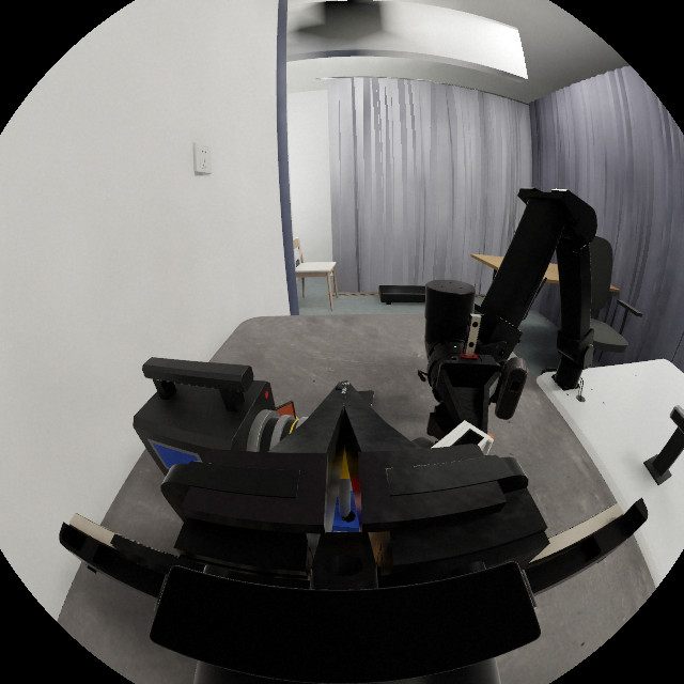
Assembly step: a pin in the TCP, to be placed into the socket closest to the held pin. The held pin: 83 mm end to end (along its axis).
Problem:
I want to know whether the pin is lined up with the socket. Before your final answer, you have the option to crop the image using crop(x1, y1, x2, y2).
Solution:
crop(290, 450, 400, 560)
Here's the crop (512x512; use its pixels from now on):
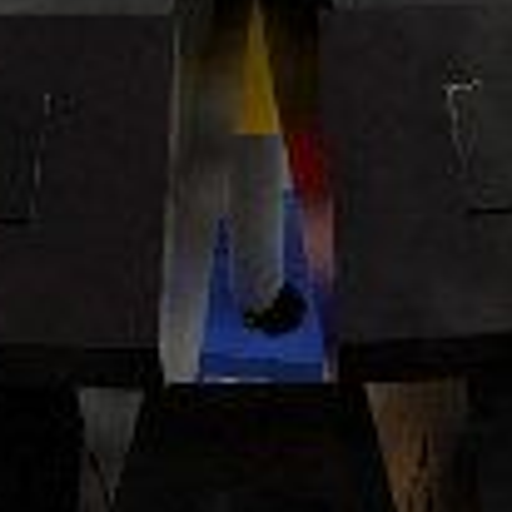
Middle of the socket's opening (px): (273, 308)
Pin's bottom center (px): (256, 301)
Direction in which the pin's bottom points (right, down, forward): [0.02, 0.90, 0.43]
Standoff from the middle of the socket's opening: 1 mm
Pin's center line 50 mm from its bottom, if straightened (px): (245, 106)
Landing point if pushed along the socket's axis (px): (256, 304)
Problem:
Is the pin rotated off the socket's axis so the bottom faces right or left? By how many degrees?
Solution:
Left, 0.9 degrees
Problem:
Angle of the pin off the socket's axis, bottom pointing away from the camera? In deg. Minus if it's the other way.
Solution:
-2.4
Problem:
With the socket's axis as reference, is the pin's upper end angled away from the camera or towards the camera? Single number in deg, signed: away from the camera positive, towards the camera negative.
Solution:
2.4
